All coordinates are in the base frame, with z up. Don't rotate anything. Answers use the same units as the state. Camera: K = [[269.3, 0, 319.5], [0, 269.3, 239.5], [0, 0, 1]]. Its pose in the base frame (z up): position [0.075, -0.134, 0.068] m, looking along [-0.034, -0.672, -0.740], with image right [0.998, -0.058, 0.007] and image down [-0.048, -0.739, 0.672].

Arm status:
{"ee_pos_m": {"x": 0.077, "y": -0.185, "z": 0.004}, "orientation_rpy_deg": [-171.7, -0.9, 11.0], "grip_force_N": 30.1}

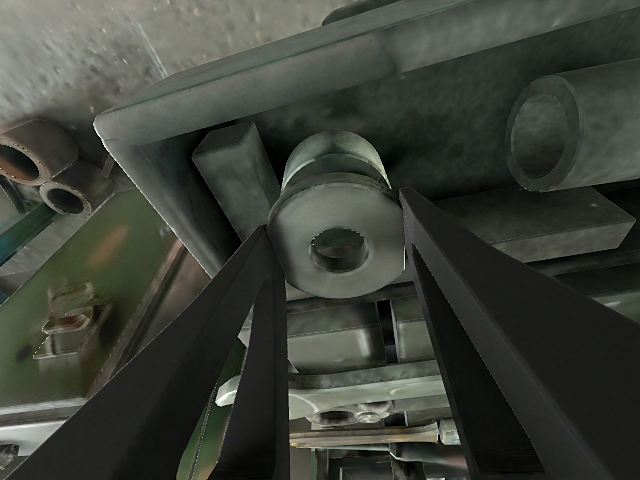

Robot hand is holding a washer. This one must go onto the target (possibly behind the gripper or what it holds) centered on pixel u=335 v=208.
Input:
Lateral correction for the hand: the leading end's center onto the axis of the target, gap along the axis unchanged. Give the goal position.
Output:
{"x": 0.077, "y": -0.183, "z": 0.004}
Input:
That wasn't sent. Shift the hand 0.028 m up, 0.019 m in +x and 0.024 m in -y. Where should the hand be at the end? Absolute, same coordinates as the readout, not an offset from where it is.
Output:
{"x": 0.096, "y": -0.209, "z": 0.032}
